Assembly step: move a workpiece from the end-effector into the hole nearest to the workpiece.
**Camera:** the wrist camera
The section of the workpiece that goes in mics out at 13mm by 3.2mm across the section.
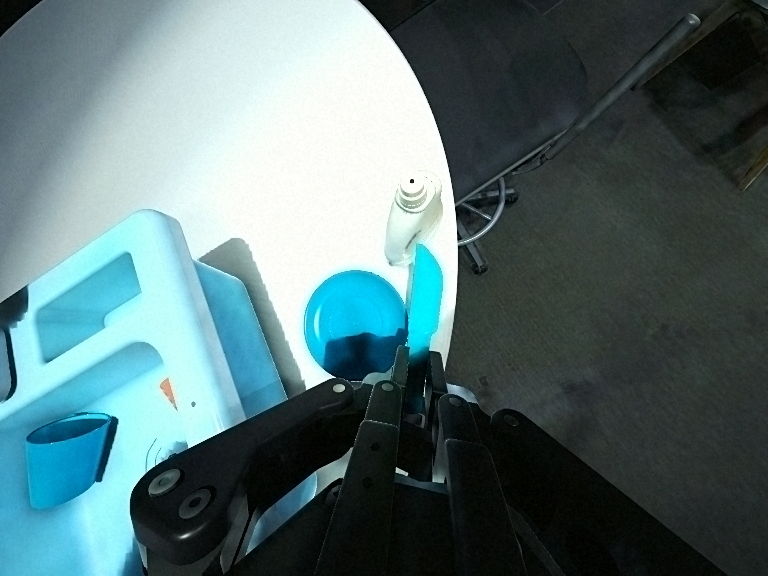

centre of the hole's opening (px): (407, 414)
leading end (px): (410, 412)
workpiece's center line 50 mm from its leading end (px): (418, 340)
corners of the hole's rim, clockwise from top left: (394, 403), (422, 415), (421, 426), (391, 413)
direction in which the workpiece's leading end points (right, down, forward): [-0.07, 0.97, 0.24]
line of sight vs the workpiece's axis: 48.0°
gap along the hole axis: 1.4 mm
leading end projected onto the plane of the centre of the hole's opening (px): (409, 414)
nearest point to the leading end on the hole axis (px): (407, 412)
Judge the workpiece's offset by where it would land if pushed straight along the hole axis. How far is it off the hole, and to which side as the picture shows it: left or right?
1.4 mm to the right
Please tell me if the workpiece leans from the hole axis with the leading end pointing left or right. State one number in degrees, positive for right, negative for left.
9.5
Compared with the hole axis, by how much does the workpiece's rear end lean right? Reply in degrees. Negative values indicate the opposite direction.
-9.5
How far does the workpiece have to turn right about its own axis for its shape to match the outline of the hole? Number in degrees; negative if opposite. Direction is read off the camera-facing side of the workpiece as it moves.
-5.4
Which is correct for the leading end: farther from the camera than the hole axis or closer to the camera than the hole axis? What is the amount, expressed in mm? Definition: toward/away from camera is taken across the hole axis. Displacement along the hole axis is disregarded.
farther, 0.9 mm
